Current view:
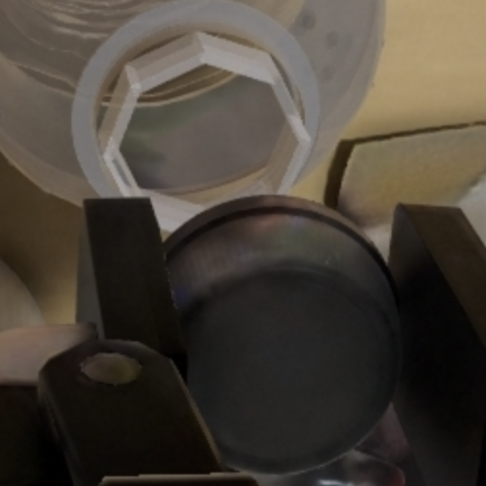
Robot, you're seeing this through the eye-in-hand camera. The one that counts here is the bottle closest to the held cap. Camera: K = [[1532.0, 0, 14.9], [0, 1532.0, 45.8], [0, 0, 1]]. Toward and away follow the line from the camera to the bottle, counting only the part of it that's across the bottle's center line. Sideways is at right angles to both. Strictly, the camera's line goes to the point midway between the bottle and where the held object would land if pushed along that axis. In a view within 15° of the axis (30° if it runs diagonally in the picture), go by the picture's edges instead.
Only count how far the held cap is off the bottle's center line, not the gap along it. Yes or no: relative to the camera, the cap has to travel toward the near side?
Yes
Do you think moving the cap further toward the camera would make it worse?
No
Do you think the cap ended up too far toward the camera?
No
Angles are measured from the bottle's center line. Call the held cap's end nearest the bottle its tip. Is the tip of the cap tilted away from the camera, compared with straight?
Yes
